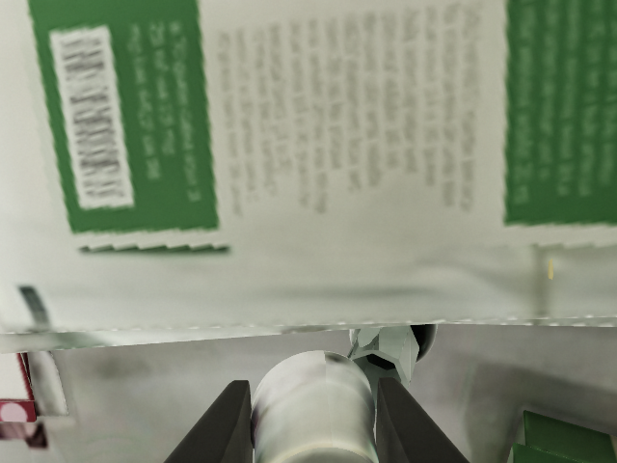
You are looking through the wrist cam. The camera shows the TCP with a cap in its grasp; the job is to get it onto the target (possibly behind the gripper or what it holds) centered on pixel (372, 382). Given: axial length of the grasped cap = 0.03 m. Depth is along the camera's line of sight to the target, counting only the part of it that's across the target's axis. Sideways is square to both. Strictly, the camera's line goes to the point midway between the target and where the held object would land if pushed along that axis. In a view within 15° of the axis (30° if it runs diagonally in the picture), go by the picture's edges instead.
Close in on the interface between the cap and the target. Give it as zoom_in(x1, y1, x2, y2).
zoom_in(200, 143, 520, 463)
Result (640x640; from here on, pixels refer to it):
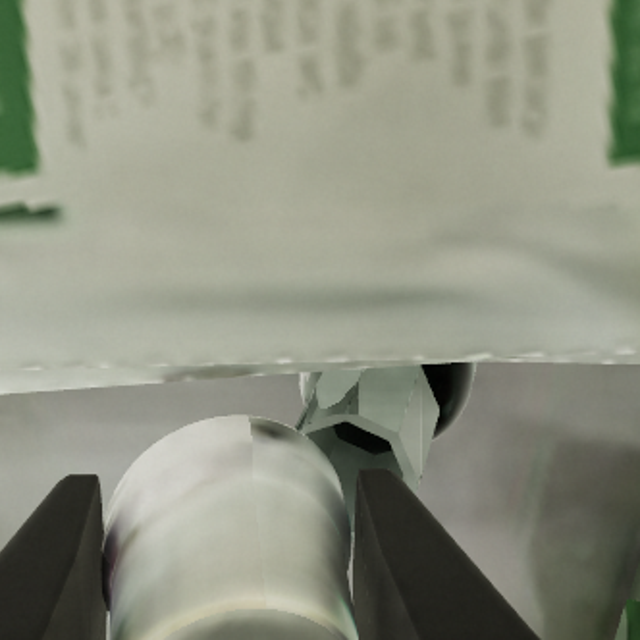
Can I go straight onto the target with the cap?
No. Tilt the cap's back end 16° left and 7° away from the camera, pivoting on its leading end. Shift the cap 9 mm right and 12 mm away from the camera. Then guide it straight on.
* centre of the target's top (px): (345,478)
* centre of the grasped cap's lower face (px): (222,520)
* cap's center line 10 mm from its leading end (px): (227,576)
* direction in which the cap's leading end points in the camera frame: [-0.03, -0.22, 0.97]
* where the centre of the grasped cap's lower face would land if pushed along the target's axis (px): (314,363)
